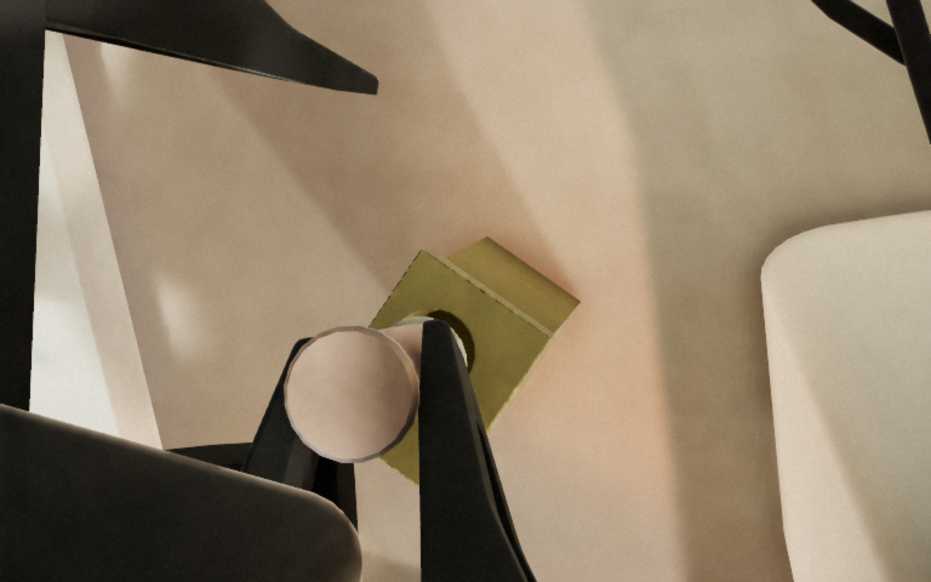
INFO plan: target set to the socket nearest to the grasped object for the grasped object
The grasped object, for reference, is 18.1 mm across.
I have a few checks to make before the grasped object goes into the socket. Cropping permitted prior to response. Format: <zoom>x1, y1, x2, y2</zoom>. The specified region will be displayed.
<zoom>310, 270, 530, 490</zoom>
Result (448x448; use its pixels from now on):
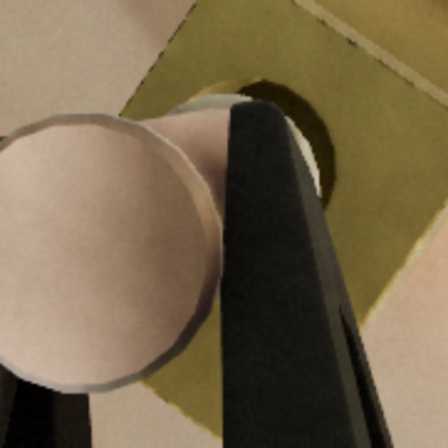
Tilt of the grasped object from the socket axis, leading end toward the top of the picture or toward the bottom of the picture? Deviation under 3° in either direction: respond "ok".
ok
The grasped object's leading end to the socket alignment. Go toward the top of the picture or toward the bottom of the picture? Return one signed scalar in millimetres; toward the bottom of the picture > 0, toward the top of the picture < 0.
-0.5
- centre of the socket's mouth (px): [247, 167]
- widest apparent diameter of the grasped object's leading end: 191 px
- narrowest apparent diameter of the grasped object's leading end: 185 px
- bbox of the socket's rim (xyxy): [159, 78, 335, 256]
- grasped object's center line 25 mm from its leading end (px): [170, 213]
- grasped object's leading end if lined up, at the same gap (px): [194, 183]
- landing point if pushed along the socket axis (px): [274, 171]
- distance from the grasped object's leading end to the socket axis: 3.2 mm
